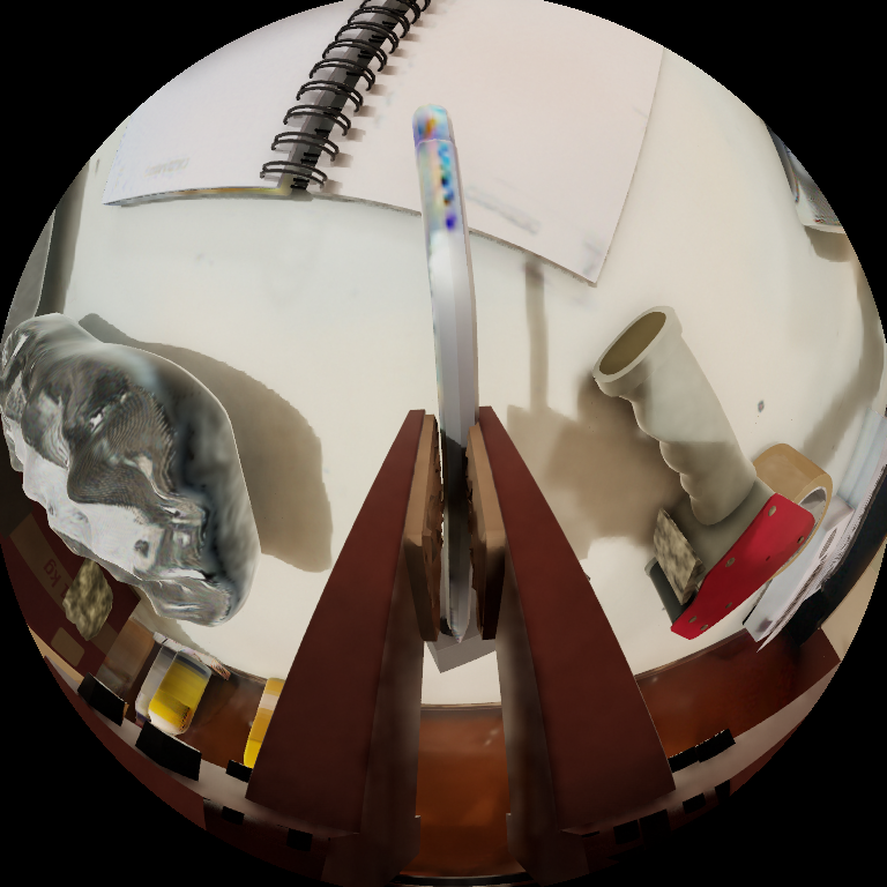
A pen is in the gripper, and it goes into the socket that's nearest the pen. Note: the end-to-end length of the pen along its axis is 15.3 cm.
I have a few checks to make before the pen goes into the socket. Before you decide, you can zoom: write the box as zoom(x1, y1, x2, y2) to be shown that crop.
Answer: zoom(400, 600, 520, 720)
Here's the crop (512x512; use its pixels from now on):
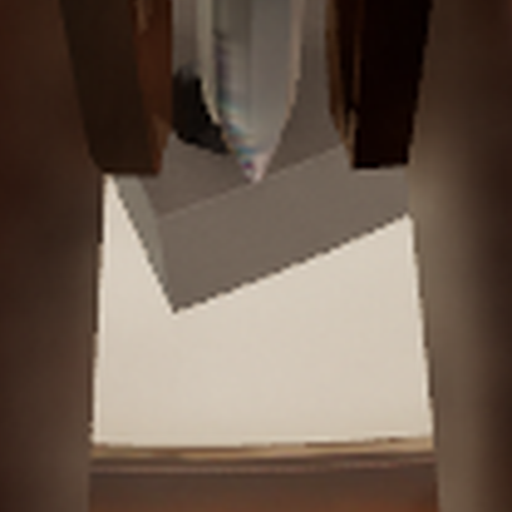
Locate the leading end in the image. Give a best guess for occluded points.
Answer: (254, 175)
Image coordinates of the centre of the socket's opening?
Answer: (223, 101)
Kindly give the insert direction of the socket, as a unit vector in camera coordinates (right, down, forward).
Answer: [0.06, 0.89, 0.45]
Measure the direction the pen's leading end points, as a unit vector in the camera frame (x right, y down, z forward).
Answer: [0.05, 0.90, 0.44]
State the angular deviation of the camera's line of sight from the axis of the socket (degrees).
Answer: 30°
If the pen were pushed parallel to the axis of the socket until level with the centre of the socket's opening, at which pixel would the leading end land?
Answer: (254, 180)
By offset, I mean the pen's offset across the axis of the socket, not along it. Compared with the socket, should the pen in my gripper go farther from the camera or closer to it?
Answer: It should go farther from the camera.
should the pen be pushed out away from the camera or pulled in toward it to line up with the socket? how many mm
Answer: pushed out away from the camera, 8.8 mm
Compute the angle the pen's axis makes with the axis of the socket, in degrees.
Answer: 0°
